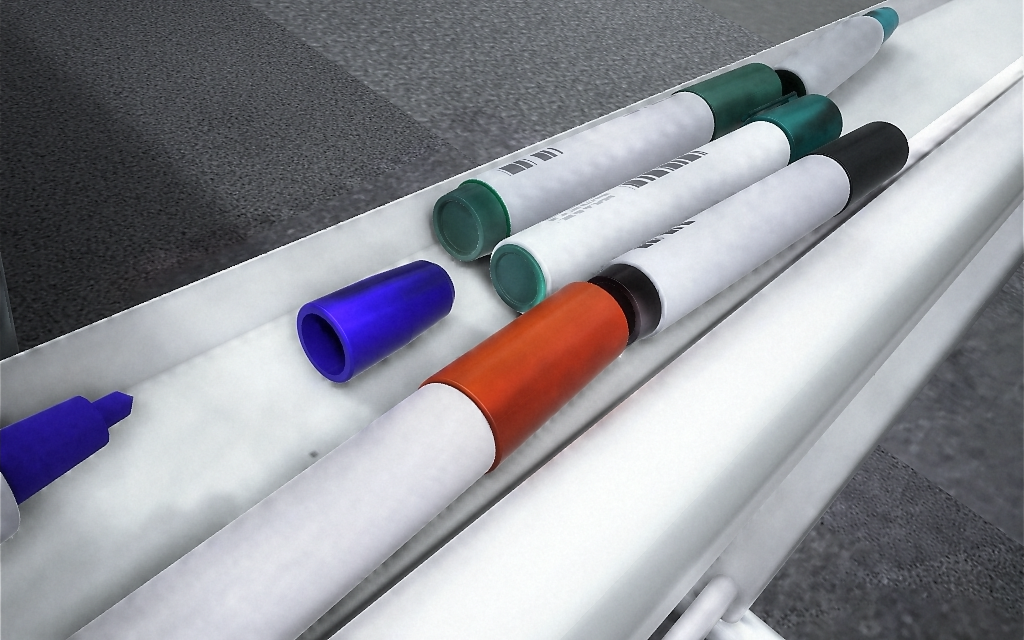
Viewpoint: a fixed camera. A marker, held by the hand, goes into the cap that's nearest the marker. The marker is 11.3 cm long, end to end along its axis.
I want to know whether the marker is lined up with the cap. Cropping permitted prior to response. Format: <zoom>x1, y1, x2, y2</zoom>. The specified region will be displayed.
<zoom>0, 160, 480, 640</zoom>
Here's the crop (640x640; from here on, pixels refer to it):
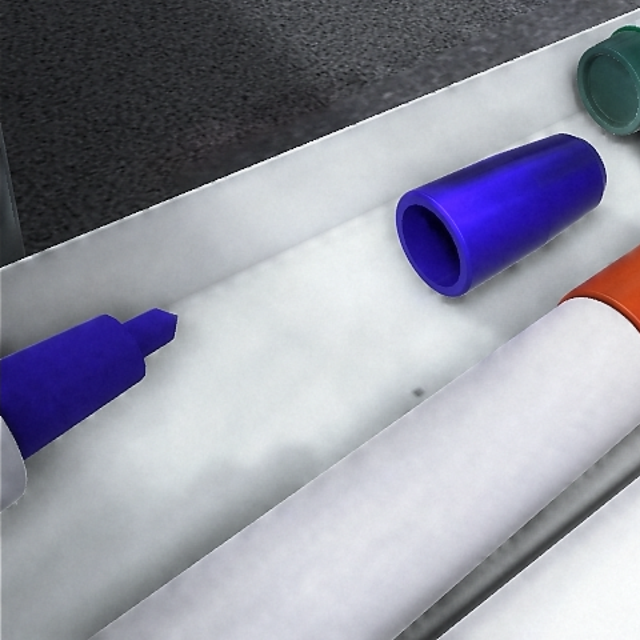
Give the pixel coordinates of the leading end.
(178, 315)
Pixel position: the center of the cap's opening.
(430, 246)
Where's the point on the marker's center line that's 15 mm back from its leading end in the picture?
(47, 388)
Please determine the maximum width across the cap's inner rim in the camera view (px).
90 px
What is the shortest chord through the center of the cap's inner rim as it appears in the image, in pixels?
44 px
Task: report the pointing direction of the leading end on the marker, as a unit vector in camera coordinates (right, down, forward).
[0.53, -0.41, 0.74]
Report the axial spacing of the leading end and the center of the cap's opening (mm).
33.3 mm
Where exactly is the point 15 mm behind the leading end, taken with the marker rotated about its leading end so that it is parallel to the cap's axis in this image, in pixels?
(37, 383)
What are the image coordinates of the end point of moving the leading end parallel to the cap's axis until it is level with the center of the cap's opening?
(422, 198)
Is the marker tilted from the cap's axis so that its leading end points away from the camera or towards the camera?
Away
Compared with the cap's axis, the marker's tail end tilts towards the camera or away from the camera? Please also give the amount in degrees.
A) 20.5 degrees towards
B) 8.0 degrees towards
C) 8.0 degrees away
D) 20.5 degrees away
B
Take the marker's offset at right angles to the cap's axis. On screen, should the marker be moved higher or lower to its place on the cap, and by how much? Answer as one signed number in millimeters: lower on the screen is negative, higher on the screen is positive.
-6.0 mm
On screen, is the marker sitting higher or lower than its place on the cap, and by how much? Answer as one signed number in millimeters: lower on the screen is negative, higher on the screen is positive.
+6.0 mm
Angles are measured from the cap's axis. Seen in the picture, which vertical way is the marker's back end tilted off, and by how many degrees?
Down, 3.7°
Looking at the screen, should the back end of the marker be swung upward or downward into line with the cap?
upward
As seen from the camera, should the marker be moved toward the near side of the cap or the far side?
far
